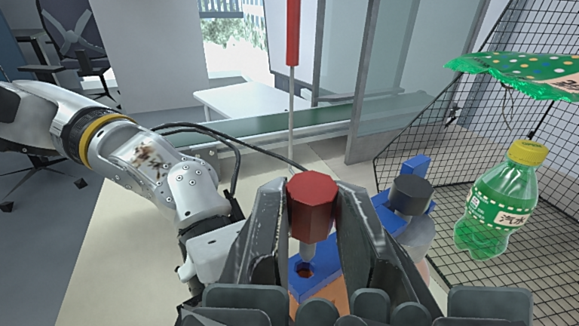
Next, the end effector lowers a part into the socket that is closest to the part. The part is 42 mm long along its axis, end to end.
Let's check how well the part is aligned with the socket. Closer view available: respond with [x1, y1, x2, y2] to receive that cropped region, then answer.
[240, 190, 340, 290]
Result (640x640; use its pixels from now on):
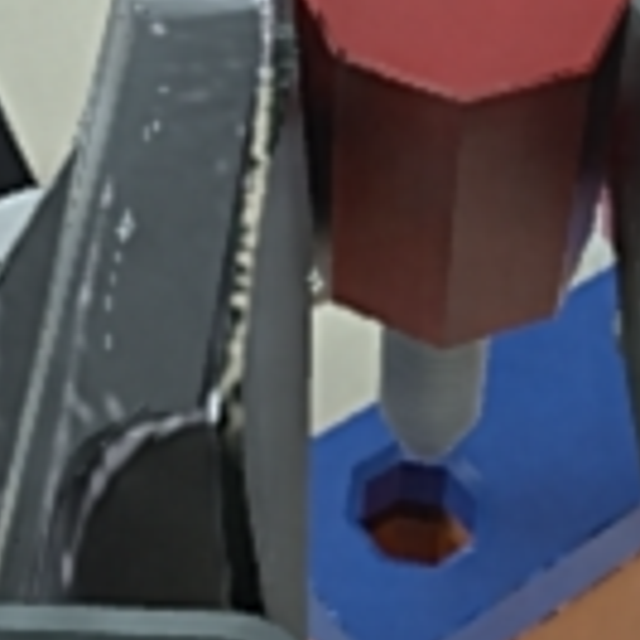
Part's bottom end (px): (426, 434)
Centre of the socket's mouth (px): (418, 503)
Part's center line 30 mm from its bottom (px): (450, 129)
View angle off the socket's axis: 36°
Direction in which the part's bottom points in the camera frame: [-0.01, 0.80, 0.60]
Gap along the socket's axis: 8 mm
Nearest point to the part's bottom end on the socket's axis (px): (423, 432)
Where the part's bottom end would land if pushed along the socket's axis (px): (420, 504)

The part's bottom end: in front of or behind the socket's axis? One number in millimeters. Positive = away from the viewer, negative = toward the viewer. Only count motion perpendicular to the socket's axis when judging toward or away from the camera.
0
